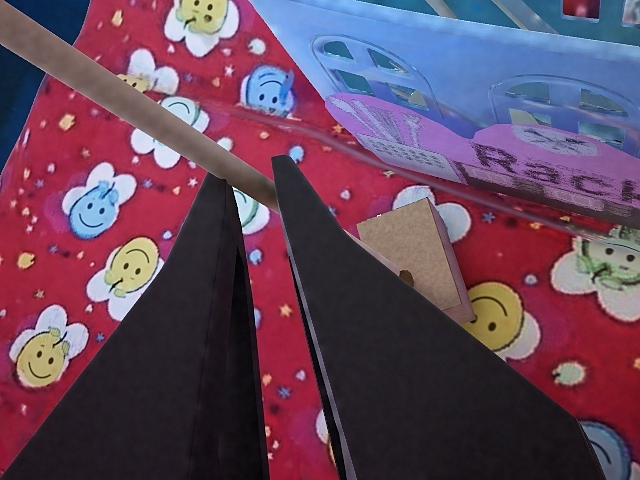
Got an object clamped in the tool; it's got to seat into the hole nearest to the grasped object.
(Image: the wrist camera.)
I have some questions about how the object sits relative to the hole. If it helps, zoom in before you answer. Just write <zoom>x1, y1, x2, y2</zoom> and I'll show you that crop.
<zoom>370, 230, 470, 330</zoom>
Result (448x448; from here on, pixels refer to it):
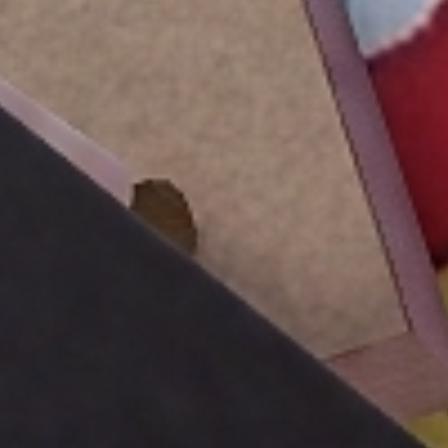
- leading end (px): (100, 191)
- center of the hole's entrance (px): (143, 233)
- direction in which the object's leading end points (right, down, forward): [0.35, 0.21, 0.91]
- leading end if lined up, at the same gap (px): (54, 156)
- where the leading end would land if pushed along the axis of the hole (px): (186, 266)
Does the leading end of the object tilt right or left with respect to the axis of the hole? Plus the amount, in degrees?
Unclear from this view: somewhere between 19° left and 31° right. I'd look again from closer, or from another side.
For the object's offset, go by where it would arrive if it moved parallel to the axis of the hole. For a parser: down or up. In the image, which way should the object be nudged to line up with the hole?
up
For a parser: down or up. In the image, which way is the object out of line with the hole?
down
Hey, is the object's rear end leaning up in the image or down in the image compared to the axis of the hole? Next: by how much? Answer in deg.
Can't tell exactly from this view: somewhere between 14° up and 36° down. I'd look again from closer, or from another side.
